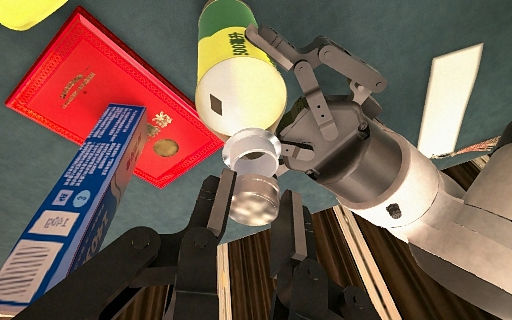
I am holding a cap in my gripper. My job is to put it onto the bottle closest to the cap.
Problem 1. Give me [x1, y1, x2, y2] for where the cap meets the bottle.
[200, 120, 310, 230]
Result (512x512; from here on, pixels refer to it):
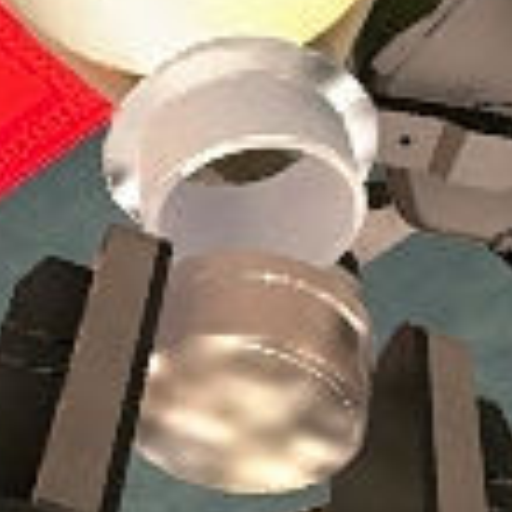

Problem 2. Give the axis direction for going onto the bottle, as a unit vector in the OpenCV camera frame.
[-0.14, -0.69, 0.71]

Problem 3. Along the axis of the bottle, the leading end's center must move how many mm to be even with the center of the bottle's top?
5.4 mm

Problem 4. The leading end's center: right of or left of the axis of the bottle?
Left

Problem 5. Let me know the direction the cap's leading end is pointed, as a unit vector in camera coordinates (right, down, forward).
[0.09, -0.67, 0.74]

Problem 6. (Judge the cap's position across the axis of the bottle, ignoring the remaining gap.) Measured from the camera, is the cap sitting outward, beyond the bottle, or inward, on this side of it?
Outward

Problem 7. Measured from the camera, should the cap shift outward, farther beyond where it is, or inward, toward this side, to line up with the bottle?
Inward

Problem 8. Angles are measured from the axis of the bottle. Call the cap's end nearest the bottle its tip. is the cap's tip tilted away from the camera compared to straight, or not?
yes

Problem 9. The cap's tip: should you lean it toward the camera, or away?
toward

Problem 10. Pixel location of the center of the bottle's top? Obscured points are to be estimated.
(256, 222)

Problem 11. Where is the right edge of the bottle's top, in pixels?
(368, 202)

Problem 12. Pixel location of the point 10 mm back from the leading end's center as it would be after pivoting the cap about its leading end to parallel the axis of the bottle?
(262, 408)

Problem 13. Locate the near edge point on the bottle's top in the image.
(242, 139)

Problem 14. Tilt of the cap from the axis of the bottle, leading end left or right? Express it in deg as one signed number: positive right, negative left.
12.6

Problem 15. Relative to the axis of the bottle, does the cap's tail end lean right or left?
Left

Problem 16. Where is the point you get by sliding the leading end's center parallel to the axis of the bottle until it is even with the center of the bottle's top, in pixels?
(244, 300)

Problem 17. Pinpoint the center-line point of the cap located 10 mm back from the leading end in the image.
(241, 406)

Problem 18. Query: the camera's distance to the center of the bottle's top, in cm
13.6 cm

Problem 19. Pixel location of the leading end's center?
(250, 336)

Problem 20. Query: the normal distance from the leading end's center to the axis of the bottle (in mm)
12.9
